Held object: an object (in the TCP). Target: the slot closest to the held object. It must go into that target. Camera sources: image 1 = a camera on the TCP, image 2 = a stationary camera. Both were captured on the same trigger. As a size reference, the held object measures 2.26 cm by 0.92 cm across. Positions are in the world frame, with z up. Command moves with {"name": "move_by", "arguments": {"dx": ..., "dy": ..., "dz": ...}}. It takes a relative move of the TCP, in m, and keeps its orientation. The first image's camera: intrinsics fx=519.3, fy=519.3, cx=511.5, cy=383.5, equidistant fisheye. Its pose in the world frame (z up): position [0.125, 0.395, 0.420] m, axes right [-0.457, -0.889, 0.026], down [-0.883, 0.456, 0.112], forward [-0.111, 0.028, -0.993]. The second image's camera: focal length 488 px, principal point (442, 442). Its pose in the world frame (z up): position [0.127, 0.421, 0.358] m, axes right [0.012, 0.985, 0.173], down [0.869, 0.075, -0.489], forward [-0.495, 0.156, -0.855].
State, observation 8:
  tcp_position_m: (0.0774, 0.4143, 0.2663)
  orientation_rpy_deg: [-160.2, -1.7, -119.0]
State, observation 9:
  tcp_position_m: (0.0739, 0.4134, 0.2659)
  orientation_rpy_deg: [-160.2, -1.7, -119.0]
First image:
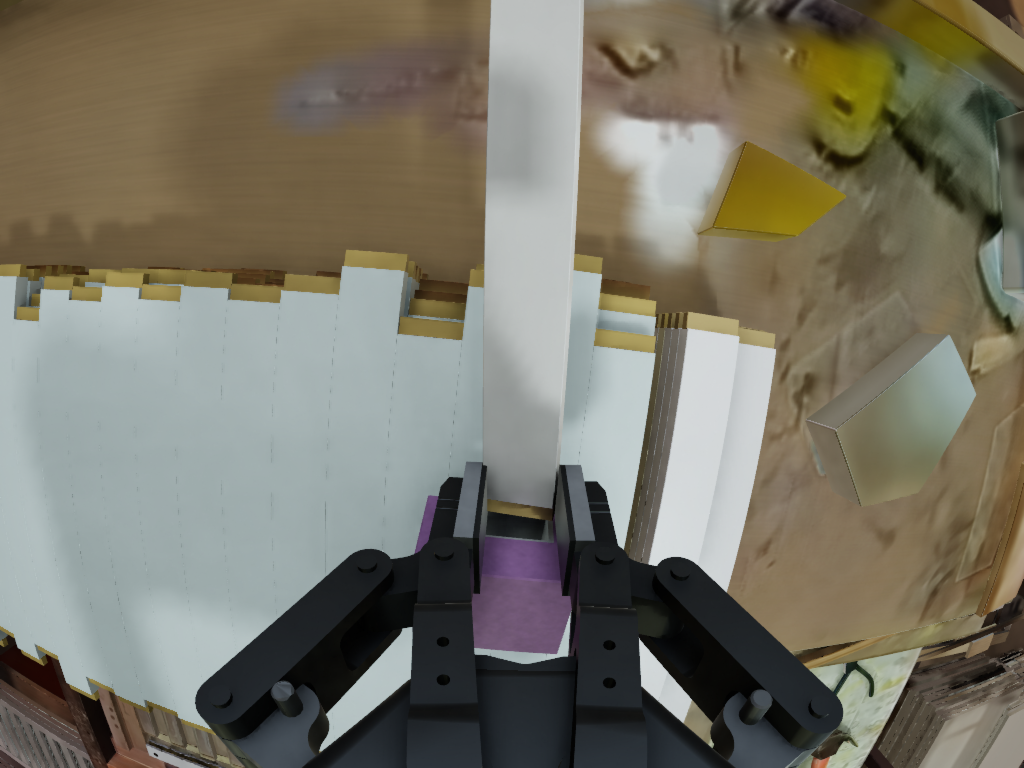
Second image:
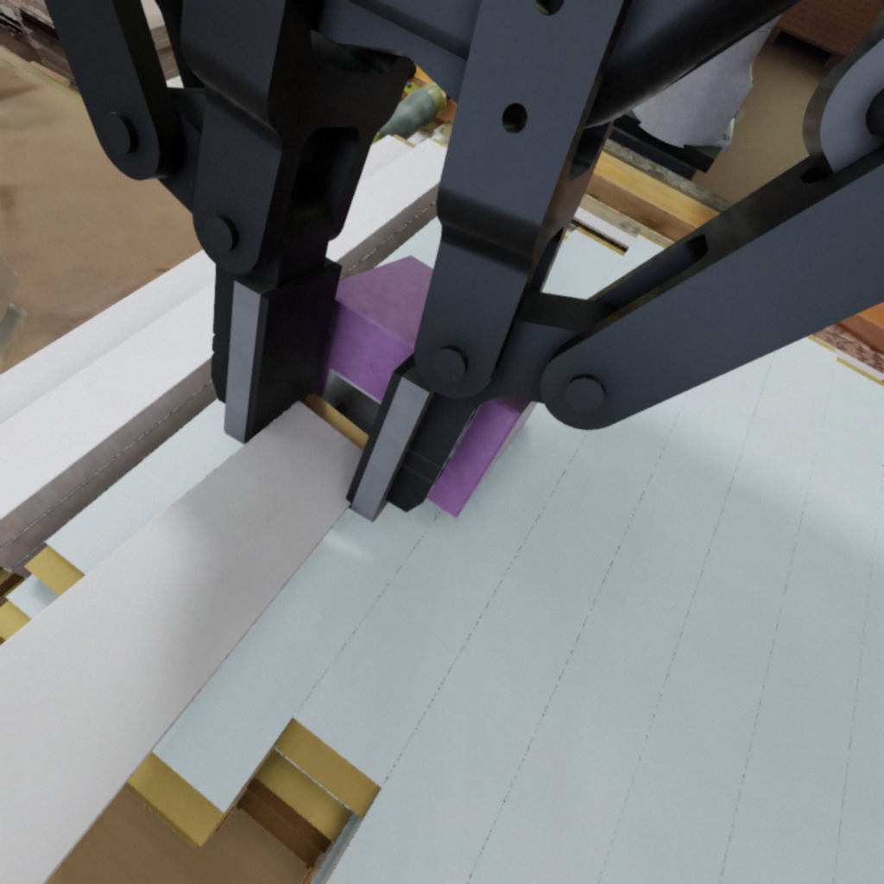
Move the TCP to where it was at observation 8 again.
{"name": "move_by", "arguments": {"dx": 0.0035, "dy": 0.0009, "dz": 0.0004}}

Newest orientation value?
[-160.2, -1.7, -119.0]

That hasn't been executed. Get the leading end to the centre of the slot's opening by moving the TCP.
{"name": "move_by", "arguments": {"dx": -0.0031, "dy": 0.0054, "dz": -0.0024}}
